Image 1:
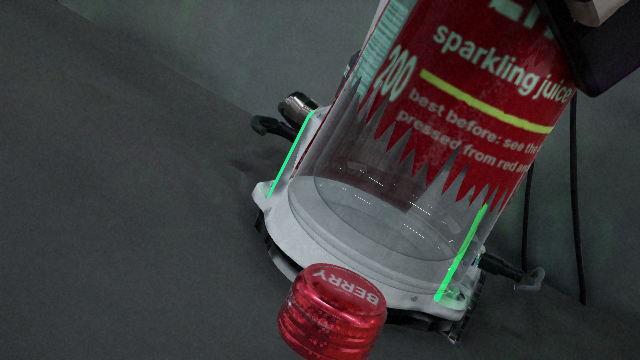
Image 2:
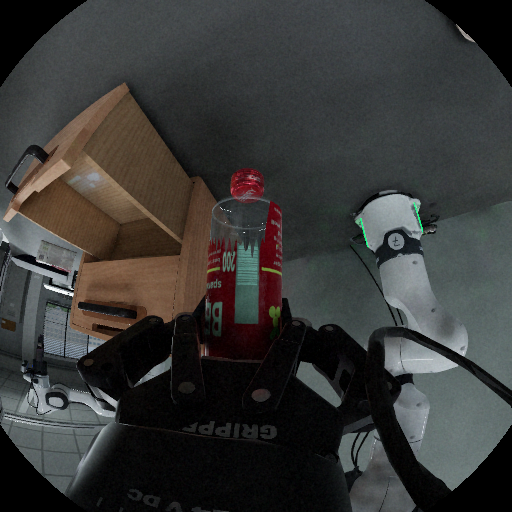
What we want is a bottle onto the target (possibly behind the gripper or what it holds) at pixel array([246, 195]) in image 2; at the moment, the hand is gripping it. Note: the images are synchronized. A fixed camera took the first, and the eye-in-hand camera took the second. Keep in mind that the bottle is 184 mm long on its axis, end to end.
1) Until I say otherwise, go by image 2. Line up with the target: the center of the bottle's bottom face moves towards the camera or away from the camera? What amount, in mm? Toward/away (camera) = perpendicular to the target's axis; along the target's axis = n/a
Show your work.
Image 2: leading end at (246, 210), target at (246, 195)
Image 1: leading end at (368, 242), target at (346, 285)
Let g be the gap along the axis, d the offset away from image 2's camera, and s the offset to the right in image 2
s ≈ 0.5 mm
In image 2 it looks 11.7 mm out along the axis: 0.79 g + 0.61 d = 11.7
In image 1 it looks 0.3 mm across the axis (right is positive): 0.84 d - 0.55 s = 0.3
Solving: g = 14.3 mm, d = 0.7 mm
Answer: towards, 0.7 mm
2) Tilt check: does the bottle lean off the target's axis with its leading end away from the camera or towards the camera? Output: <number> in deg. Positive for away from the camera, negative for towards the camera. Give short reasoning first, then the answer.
If it were straight, the bottle would be seen about 56° from end-on
It's seen about 61° from end-on
Its rear end leans 61 - 56 = 5° away from the camera, so its leading end points towards the camera
Answer: -5
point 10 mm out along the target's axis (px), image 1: (361, 256)
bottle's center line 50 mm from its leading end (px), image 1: (459, 83)
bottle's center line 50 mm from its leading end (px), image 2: (244, 273)
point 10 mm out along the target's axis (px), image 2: (246, 205)
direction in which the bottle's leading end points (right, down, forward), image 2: [0.02, -0.96, 0.29]
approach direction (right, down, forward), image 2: [0.02, -0.93, 0.36]
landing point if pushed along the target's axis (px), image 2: (247, 195)
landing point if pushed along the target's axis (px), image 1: (348, 285)
